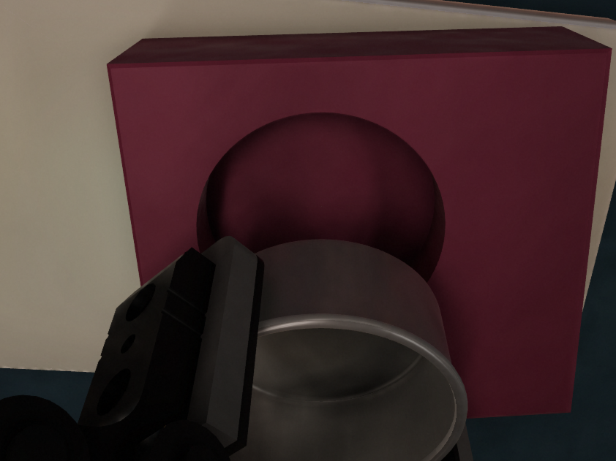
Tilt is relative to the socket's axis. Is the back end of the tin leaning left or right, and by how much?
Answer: Left, 2°
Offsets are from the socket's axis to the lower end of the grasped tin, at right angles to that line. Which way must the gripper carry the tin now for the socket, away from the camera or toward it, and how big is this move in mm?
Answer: Toward the camera, 16.7 mm.
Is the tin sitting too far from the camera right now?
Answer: Yes
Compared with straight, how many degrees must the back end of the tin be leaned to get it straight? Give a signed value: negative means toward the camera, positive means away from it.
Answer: -15°
